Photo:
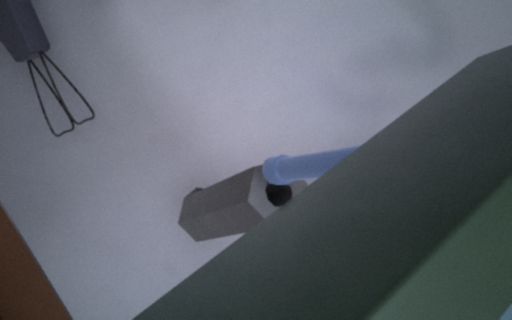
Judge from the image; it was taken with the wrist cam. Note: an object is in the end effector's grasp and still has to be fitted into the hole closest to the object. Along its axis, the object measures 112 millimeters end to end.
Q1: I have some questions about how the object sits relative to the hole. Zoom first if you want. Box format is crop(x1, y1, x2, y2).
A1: crop(190, 90, 340, 240)
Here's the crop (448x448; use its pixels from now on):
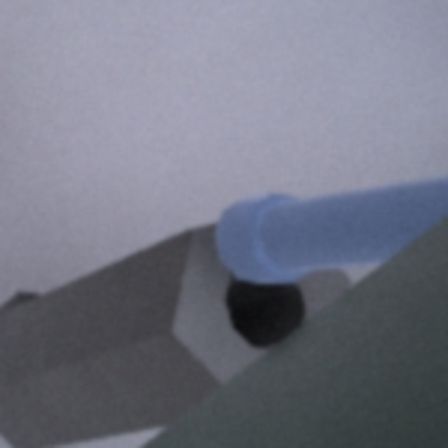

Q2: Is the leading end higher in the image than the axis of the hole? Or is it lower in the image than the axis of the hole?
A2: Higher

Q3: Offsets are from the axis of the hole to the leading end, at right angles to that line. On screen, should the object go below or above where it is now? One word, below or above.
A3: below

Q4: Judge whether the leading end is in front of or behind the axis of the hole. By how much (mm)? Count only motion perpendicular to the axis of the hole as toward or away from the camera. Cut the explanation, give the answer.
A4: 1.6 mm in front

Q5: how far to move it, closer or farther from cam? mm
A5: farther, 1.6 mm

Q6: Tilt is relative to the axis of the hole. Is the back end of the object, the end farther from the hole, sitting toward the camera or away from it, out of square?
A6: Toward the camera

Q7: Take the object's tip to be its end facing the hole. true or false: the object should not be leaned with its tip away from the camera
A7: true

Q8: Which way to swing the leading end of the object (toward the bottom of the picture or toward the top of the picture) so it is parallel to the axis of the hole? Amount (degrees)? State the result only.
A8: 6.2 degrees down

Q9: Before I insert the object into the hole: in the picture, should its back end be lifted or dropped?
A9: Lifted

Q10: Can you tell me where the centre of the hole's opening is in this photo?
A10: x=264, y=305

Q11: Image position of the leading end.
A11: x=248, y=241

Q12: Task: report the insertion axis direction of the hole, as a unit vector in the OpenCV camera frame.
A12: [-0.42, 0.20, 0.89]

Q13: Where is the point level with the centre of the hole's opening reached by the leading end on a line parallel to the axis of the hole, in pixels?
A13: x=227, y=249
